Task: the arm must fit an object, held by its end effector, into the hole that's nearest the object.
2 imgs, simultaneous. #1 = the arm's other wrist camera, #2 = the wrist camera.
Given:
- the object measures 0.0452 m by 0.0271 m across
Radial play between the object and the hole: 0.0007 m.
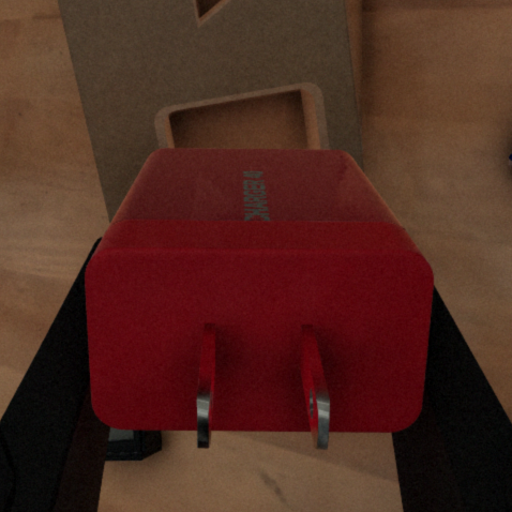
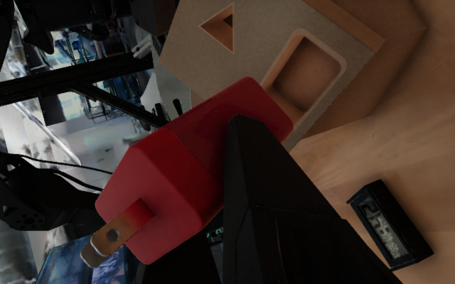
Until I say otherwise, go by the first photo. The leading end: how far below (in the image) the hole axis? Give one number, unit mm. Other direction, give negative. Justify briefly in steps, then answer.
Leading end at (249,207), hole at (244,144)
Gap along the axis ≈ 57.1 mm
Pushed straight in, it lands at (233,144)
Its miss has a component of 0.6 px up in the image
Scale that way ≈ 3.13 px/mm
Offset = 0.6 / 3.13 = 0.2 mm
Answer: -0.2

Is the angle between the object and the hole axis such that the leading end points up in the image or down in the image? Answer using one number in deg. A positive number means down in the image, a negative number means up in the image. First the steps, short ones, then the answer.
Leading end at (249,207)
50 mm back along its center line: (256,324)
If it were straight, that would be at (281,329)
The difference has a component of 4.6 px up in the image
At about 6.36 px/mm, that's 4.6 / 6.36 = 0.7 mm
Its back end leans asin(0.7 / 50) = 1° that way, so its leading end points down in the image
Answer: 1

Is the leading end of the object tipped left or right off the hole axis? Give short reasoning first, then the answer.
Leading end at (249,207)
50 mm back along its center line: (256,324)
If it were straight, that would be at (281,329)
The difference has a component of 25.1 px left
At about 7.08 px/mm, that's 25.1 / 7.08 = 3.5 mm
Its back end leans asin(3.5 / 50) = 4° that way, so its leading end points right
Answer: right

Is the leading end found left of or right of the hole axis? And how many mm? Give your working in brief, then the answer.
Leading end at (249,207), hole at (244,144)
Gap along the axis ≈ 57.1 mm
Pushed straight in, it lands at (233,144)
Its miss has a component of 11.4 px left
Scale that way ≈ 3.22 px/mm
Offset = 11.4 / 3.22 = 3.5 mm
Answer: left, 3.5 mm

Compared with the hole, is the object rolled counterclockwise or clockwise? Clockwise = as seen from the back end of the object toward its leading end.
clockwise

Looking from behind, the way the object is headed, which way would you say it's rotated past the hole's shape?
Clockwise.
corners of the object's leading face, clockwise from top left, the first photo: (145,146), (356,148), (349,265), (148,263)
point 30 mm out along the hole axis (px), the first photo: (253,172)
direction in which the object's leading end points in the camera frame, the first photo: [0.00, -0.24, 0.97]
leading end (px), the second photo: (240,131)
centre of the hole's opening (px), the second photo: (294,84)
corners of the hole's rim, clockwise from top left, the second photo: (297,30), (344,66), (291,130), (252,99)
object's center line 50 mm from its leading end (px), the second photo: (152,203)
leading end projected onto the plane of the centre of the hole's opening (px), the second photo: (289,88)

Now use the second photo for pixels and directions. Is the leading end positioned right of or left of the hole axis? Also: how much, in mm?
left, 2.4 mm

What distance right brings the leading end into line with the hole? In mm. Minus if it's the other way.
2.4
